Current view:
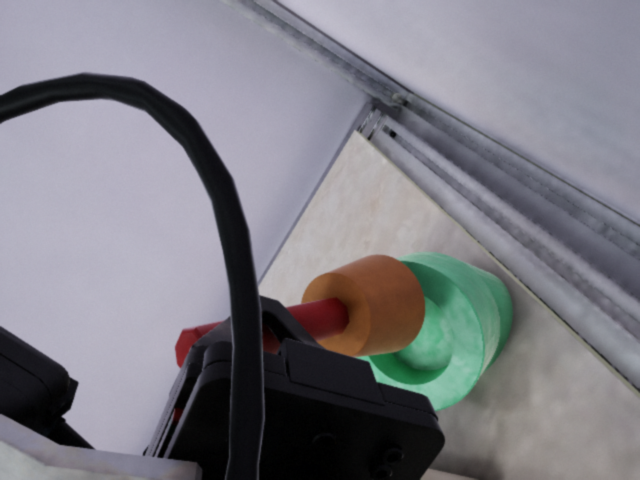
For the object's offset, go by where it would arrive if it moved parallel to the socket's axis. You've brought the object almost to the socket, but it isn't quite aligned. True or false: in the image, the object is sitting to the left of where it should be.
True
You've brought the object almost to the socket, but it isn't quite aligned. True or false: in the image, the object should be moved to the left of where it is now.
False
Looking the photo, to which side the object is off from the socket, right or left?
Left
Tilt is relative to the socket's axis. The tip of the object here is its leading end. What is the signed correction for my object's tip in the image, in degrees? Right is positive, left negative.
-5°
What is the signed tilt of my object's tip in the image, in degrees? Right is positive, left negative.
5°
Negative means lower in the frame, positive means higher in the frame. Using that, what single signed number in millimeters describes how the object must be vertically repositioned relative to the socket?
-28.4 mm
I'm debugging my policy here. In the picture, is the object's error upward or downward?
Upward
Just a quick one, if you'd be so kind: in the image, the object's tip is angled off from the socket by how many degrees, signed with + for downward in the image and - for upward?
+5°
